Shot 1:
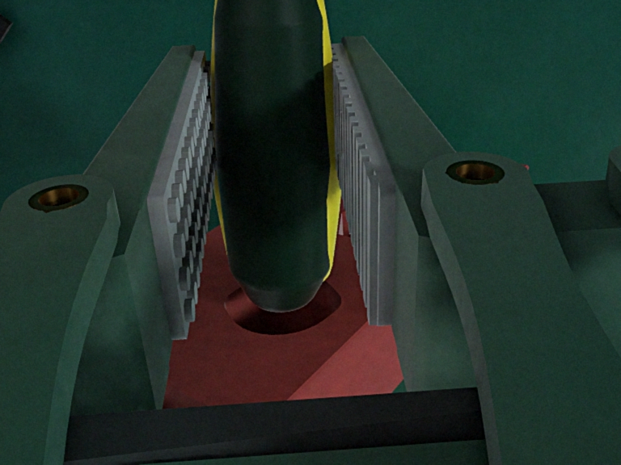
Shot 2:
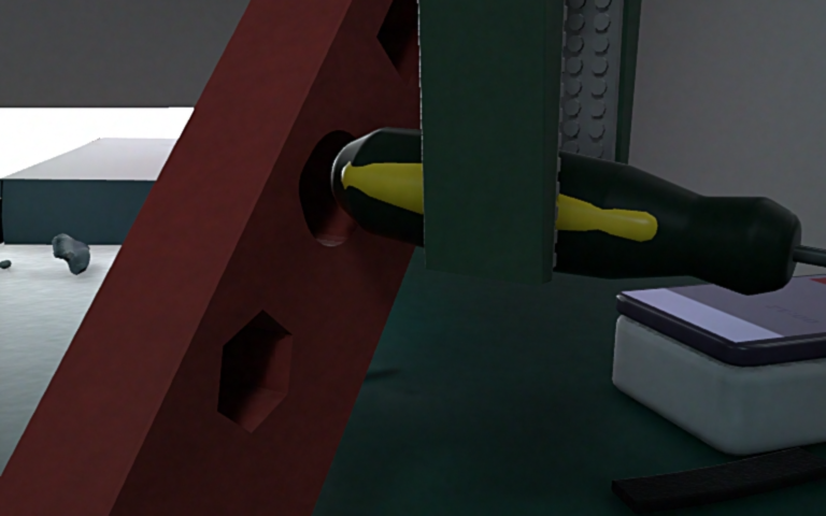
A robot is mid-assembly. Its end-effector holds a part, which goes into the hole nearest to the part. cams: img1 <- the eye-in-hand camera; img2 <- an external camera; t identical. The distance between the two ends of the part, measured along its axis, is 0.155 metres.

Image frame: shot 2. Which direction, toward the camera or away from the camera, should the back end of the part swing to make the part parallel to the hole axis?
Away

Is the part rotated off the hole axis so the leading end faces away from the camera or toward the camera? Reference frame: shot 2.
Away

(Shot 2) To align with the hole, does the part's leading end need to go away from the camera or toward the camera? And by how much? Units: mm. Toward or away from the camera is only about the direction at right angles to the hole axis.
0.6 mm away

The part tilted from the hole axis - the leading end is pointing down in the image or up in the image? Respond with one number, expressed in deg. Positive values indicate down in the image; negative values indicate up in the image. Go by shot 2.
-3
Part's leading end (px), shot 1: x=281, y=300
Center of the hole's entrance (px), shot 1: x=282, y=301
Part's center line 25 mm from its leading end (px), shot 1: x=278, y=201
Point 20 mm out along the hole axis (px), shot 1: x=273, y=227
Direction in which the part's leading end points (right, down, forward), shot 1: [0.01, 0.90, 0.44]
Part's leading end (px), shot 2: x=345, y=174
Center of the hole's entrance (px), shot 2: x=337, y=188
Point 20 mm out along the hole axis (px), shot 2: x=415, y=197
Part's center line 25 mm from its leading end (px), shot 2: x=443, y=191
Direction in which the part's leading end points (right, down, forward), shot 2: [-0.83, -0.19, 0.53]
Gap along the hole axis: 2.4 mm
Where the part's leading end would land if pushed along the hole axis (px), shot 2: x=336, y=173
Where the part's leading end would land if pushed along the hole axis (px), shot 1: x=282, y=309
